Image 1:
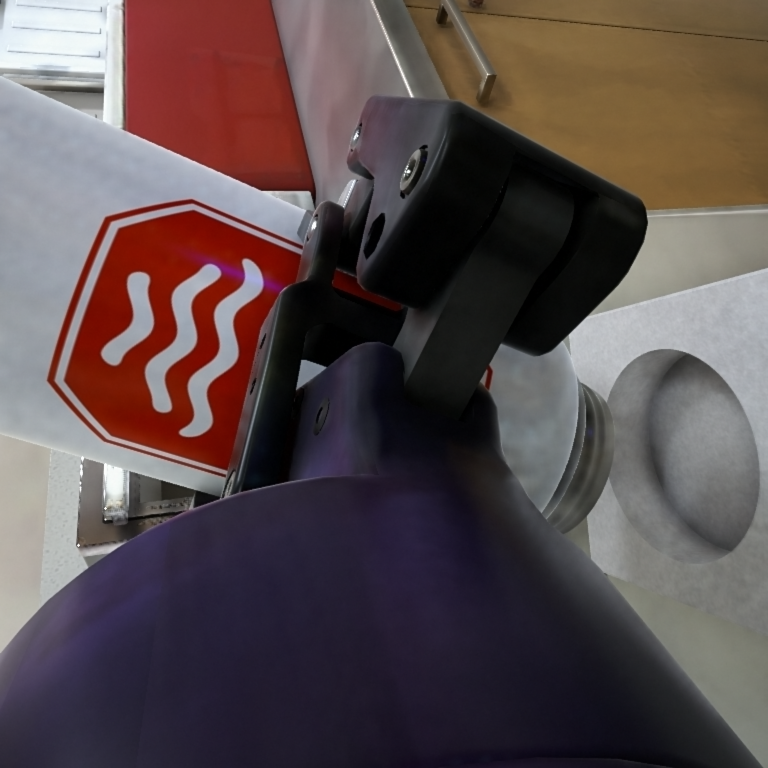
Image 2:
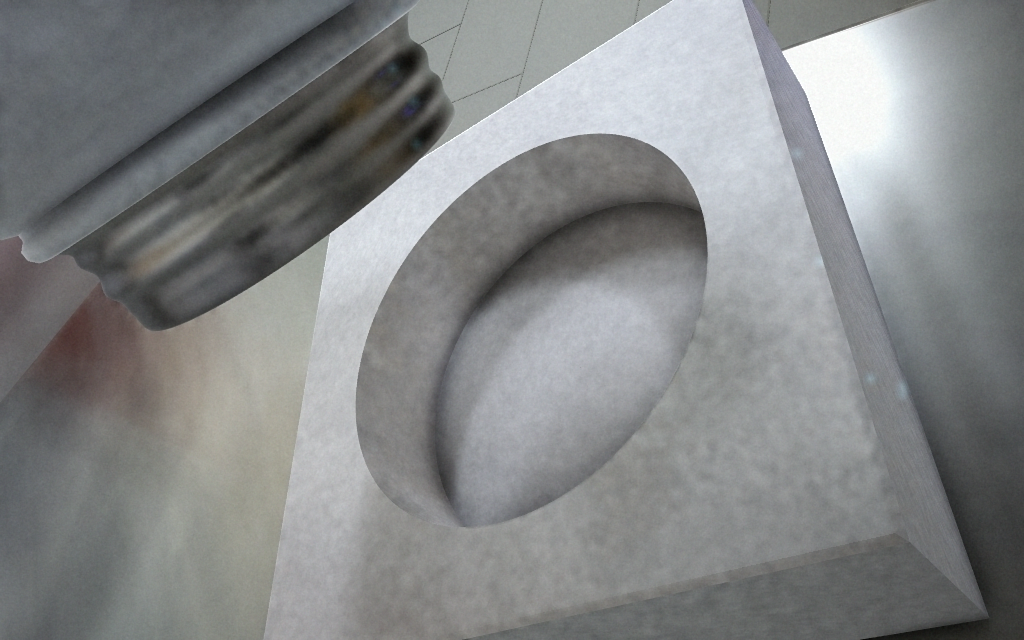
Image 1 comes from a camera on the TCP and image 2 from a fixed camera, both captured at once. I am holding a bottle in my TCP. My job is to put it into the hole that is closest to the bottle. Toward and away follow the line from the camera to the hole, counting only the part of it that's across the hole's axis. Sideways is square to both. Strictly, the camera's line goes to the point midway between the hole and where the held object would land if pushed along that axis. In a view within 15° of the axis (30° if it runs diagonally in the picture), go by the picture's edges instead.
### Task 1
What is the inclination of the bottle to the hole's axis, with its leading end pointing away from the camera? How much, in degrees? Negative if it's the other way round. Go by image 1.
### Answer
6
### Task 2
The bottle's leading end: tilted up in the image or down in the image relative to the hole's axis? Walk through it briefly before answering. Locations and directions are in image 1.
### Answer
Leading end at (560, 461)
50 mm back along its center line: (440, 417)
If it were straight, that would be at (431, 477)
The difference has a component of 57.3 px up in the image
At about 2.94 px/mm, that's 57.3 / 2.94 = 19.5 mm
Its back end leans asin(19.5 / 50) = 23° that way, so its leading end points down in the image
Answer: down
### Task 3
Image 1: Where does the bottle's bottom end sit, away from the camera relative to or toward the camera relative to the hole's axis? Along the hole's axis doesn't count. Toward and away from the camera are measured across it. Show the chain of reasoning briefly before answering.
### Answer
Image 1: leading end at (560, 461), hole at (668, 454)
Image 2: leading end at (303, 213), hole at (507, 312)
Let g be the gap along the axis, d the offset away from image 1's camera, and s the offset downward in image 1
s ≈ -2.7 mm
In image 1 it looks 36.0 mm out along the axis: 0.77 g + 0.64 d = 36.0
In image 2 it looks 6.7 mm across the axis (down is positive): 0.85 d + 0.53 s = 6.7
Solving: g = 38.8 mm, d = 9.6 mm
Answer: away
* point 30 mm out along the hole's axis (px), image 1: (597, 464)
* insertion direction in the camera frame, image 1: [0.96, -0.08, 0.28]
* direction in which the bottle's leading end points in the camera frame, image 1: [0.90, 0.33, 0.29]
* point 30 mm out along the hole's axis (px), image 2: (388, 223)
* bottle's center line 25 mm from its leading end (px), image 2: (194, 71)
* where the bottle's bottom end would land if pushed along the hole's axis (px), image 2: (465, 325)
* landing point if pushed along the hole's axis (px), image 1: (649, 449)
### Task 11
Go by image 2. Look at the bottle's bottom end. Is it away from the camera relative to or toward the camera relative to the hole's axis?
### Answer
away
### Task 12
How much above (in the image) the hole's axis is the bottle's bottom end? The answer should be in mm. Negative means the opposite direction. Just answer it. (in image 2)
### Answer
-6.4
